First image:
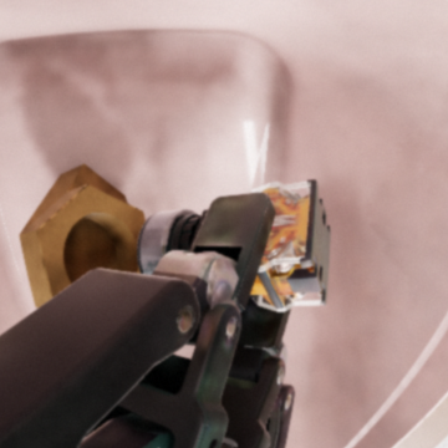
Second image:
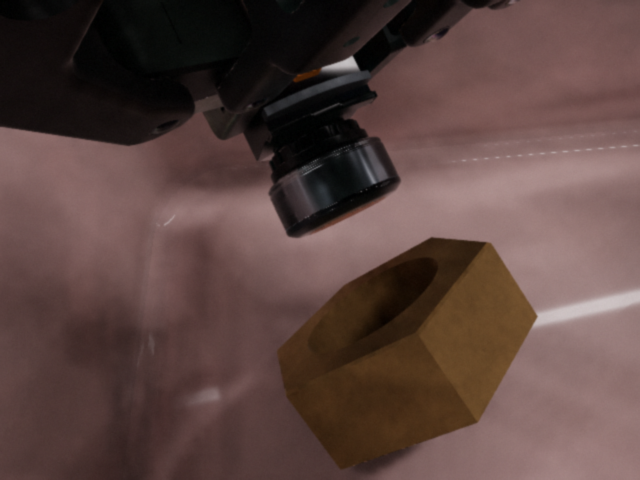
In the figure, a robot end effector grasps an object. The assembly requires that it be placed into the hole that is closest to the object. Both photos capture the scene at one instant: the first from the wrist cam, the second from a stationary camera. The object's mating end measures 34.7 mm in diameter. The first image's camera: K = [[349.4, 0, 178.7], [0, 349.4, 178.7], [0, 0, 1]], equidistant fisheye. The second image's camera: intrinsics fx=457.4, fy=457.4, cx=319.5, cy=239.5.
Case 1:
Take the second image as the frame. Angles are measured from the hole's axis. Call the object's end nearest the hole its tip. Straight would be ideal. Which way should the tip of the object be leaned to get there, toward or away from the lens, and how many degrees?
Away from the lens, 8°
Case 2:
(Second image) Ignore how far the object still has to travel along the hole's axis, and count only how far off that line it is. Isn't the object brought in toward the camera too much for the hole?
No
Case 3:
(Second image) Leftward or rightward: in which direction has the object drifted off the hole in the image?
Rightward
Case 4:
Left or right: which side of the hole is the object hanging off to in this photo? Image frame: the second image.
right
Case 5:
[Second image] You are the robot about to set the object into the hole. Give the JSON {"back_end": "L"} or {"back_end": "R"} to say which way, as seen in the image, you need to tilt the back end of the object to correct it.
{"back_end": "L"}
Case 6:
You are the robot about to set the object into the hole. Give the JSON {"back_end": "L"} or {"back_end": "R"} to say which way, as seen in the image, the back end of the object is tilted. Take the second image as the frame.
{"back_end": "R"}
